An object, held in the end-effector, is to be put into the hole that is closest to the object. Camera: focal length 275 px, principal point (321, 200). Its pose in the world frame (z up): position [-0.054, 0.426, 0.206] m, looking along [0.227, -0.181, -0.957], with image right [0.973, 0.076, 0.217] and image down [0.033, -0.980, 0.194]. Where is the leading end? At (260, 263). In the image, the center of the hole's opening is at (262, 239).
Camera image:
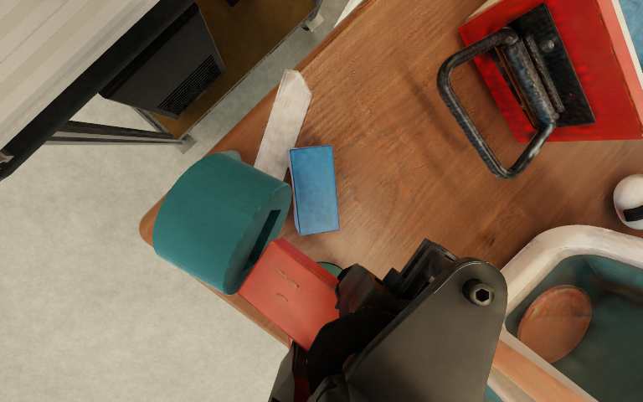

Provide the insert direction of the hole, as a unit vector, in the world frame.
[-0.85, 0.34, -0.40]
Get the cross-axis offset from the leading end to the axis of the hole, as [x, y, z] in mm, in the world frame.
[5.7, 7.0, -6.3]
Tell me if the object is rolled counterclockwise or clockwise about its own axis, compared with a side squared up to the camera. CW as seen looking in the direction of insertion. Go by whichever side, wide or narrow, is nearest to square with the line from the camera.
counterclockwise
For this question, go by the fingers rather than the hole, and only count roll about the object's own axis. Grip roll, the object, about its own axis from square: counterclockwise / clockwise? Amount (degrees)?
clockwise, 1°
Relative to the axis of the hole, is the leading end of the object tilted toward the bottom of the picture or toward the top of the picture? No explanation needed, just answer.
up
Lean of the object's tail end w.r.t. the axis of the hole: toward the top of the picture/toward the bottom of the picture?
down
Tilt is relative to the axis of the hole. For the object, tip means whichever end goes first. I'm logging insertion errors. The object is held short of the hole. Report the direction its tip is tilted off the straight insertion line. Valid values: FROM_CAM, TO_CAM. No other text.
FROM_CAM
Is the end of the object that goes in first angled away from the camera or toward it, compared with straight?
away
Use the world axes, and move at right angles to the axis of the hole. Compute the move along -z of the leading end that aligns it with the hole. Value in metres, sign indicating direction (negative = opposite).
0.0063
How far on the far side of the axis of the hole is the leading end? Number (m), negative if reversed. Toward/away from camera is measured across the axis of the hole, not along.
-0.0035
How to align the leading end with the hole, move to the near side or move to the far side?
far side
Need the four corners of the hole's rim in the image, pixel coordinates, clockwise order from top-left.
(270, 210), (281, 209), (255, 263), (241, 272)
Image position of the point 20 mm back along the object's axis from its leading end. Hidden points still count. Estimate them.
(294, 291)
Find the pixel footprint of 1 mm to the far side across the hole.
0.5
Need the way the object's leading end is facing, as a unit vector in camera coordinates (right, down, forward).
[-0.81, -0.55, 0.20]
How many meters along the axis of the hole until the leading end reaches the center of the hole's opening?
0.0054 m
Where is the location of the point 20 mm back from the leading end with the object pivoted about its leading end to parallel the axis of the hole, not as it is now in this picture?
(298, 284)
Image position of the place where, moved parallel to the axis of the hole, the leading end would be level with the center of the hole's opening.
(249, 258)
